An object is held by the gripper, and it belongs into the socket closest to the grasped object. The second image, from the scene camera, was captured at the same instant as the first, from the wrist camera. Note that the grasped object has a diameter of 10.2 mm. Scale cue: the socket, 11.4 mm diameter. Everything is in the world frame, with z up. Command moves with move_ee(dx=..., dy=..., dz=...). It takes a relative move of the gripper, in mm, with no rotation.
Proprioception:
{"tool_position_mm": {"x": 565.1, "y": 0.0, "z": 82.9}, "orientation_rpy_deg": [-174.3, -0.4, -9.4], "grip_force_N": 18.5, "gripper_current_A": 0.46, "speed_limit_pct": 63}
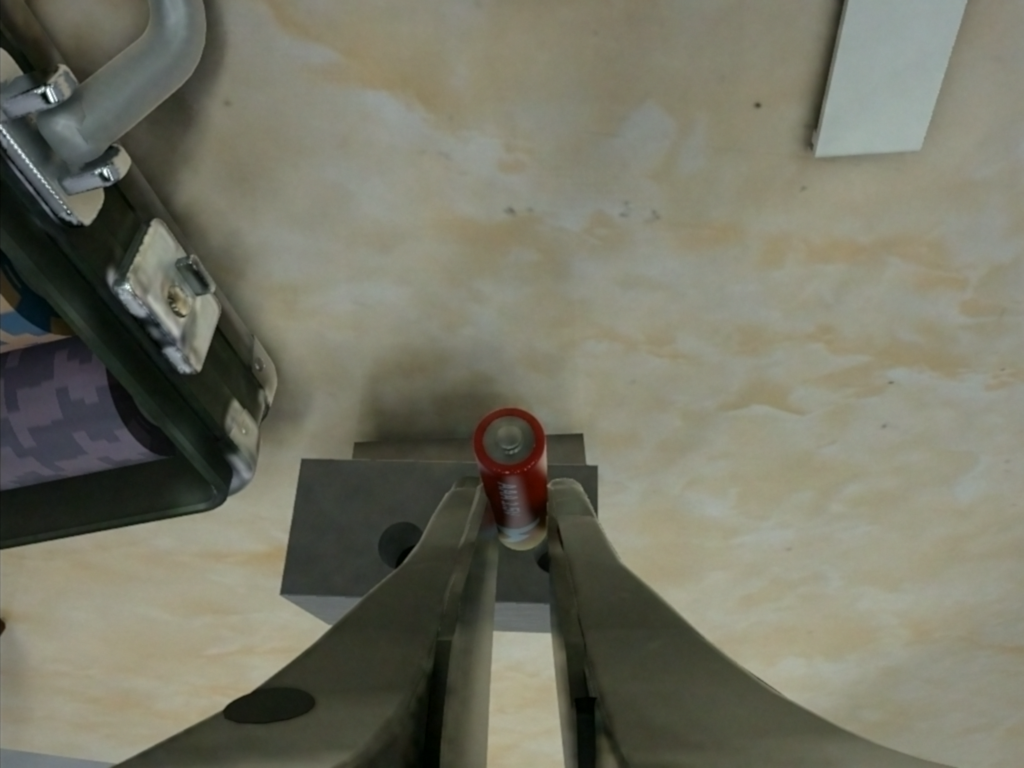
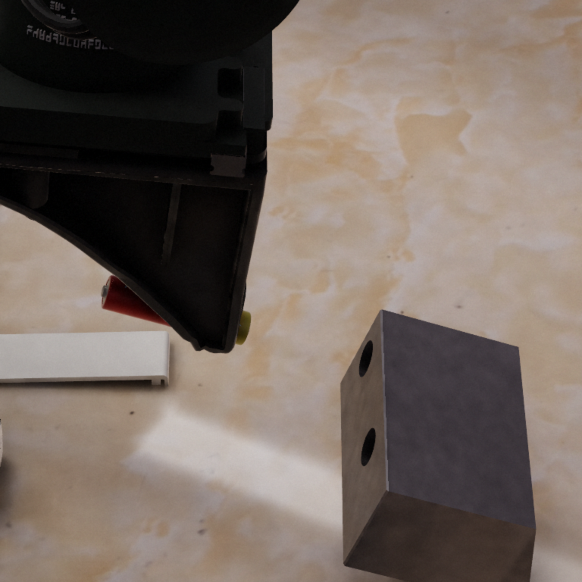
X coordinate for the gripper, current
565.1 mm
